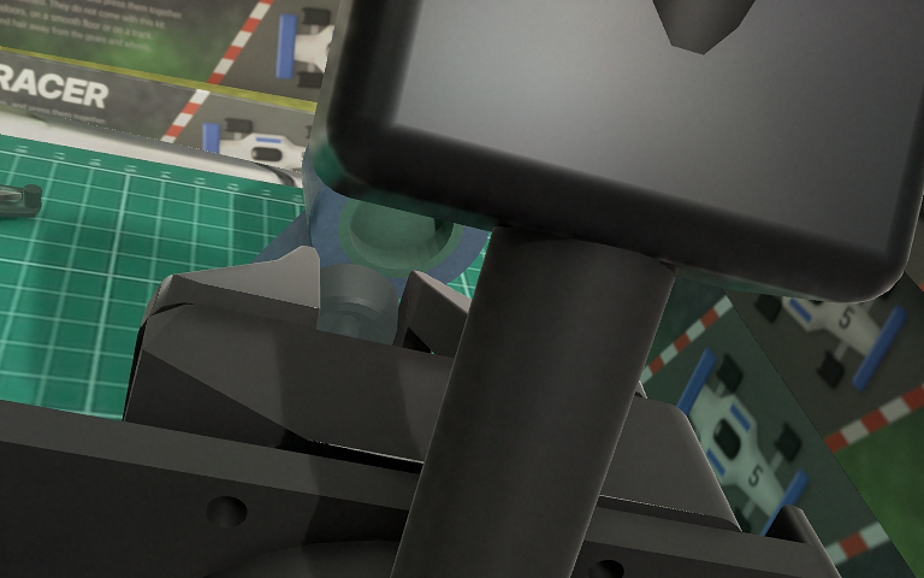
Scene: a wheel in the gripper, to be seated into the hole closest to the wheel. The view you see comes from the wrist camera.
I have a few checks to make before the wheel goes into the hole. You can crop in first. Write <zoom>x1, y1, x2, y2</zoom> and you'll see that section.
<zoom>180, 80, 570, 470</zoom>
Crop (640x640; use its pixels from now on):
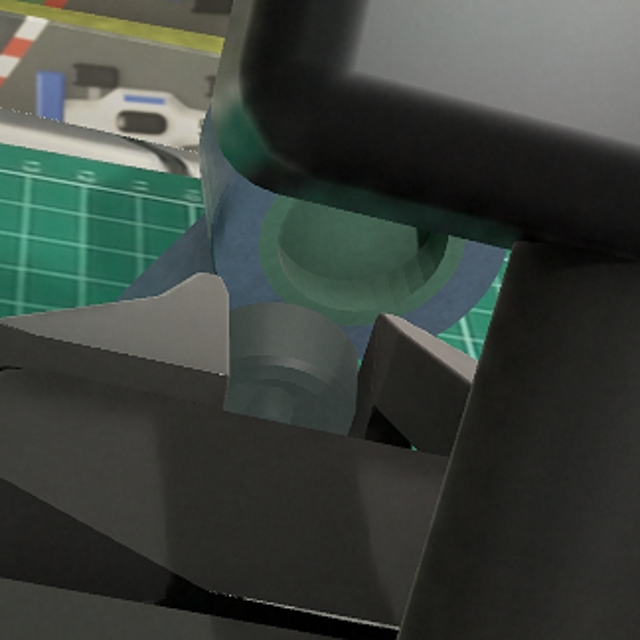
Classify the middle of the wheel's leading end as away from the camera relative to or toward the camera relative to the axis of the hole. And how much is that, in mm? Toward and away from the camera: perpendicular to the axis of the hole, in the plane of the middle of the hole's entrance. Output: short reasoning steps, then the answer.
Leading end at [276, 359], hole at [364, 241]
Gap along the axis ≈ 21.1 mm
Pushed straight in, it lands at [260, 265]
Its miss has a component of 2.1 px away from the camera
Scale that way ≈ 5.94 px/mm
Offset = 2.1 / 5.94 = 0.4 mm
Final answer: Away, 0.4 mm
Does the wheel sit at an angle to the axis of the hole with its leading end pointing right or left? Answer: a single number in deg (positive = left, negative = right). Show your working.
Leading end at [276, 359]
10 mm back along its center line: [270, 415]
If it were straight, that would be at [284, 409]
The difference has a component of 15.1 px left
At about 8.17 px/mm, that's 15.1 / 8.17 = 1.8 mm
Its tail end leans asin(1.8 / 10) = 10° that way, so its leading end points right
Final answer: -10
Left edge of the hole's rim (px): [279, 259]
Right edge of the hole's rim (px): [448, 223]
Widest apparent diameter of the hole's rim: 172 px
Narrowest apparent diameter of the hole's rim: 140 px
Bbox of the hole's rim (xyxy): [278, 168, 448, 310]
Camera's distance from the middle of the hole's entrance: 22.6 cm
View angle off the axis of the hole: 35°
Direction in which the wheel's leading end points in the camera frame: [-0.02, -0.69, 0.73]
